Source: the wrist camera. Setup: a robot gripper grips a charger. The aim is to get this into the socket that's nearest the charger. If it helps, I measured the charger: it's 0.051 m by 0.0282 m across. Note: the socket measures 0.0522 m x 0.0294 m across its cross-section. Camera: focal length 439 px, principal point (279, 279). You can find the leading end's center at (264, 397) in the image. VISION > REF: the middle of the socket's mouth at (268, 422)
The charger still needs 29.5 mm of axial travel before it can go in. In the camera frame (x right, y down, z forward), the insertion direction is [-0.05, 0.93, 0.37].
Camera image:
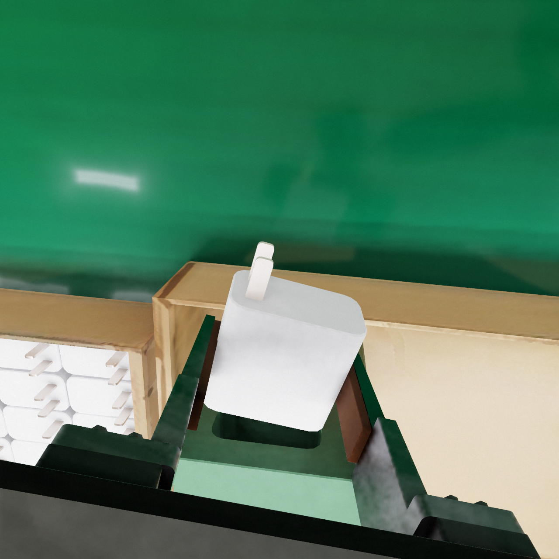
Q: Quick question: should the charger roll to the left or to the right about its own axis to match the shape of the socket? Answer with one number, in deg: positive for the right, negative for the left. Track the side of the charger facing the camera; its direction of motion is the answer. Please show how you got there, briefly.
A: Across its leading end, its midline runs from (204, 384) to (321, 410)
Matched to the socket, that would run from (206, 379) to (321, 415)
So it's rolled about 7° to the right
So: -7
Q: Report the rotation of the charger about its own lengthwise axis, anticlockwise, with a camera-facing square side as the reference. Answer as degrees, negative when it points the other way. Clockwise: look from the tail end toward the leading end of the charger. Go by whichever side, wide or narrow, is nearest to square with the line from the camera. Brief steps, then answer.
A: Across its leading end, its midline runs from (204, 384) to (321, 410)
Square to the camera, that would run from (207, 376) to (321, 419)
So it's rolled about 12° anticlockwise
So: 12
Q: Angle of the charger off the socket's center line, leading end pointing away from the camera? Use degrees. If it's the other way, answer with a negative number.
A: 7
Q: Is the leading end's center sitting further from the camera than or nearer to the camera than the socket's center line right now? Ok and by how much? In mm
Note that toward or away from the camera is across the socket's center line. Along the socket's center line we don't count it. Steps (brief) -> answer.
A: Leading end at (264, 397), socket at (268, 422)
Gap along the axis ≈ 29.5 mm
Pushed straight in, it lands at (261, 452)
Its miss has a component of 30.3 px nearer to the camera
Scale that way ≈ 1.5 px/mm
Offset = 30.3 / 1.5 = 20.2 mm
So: 20.2 mm nearer
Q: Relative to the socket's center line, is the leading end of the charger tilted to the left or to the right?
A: left
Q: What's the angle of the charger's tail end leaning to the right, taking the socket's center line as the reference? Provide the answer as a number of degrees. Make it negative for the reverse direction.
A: 13
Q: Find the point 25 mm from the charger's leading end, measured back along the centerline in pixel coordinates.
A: (280, 351)
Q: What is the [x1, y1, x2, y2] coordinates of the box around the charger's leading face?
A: [202, 366, 322, 432]
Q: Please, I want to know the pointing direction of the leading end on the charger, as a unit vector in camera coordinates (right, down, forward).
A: [-0.28, 0.84, 0.46]
